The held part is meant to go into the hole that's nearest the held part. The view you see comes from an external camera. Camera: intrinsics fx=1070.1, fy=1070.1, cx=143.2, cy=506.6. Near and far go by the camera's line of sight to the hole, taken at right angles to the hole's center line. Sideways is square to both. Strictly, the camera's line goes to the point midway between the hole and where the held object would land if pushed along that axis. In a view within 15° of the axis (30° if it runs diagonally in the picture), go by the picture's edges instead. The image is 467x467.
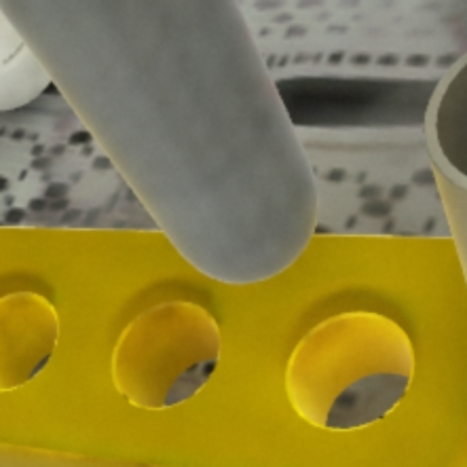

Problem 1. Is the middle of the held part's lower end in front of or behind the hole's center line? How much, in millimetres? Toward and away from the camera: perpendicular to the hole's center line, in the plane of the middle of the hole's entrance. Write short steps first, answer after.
Lower end at (259, 236), hole at (348, 370)
Gap along the axis ≈ 30.5 mm
Pushed straight in, it lands at (334, 361)
Its miss has a component of 14.2 px away from the viewer
Scale that way ≈ 6.63 px/mm
Offset = 14.2 / 6.63 = 2.1 mm
So: Behind, 2.1 mm
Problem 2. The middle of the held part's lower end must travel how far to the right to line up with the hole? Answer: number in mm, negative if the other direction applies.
+0.9
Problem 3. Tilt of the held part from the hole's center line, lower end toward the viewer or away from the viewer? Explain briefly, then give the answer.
If it were straight, the held part would be seen about 38° from end-on
It's seen about 40° from end-on
Its tail end leans 40 - 38 = 2° away from the viewer, so its lower end points toward the viewer
So: Toward
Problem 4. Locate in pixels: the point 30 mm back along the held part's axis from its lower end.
(141, 35)
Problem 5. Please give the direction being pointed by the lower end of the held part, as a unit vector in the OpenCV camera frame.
[0.42, 0.35, 0.84]
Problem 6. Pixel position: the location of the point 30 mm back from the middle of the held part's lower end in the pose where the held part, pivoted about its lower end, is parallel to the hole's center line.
(143, 41)
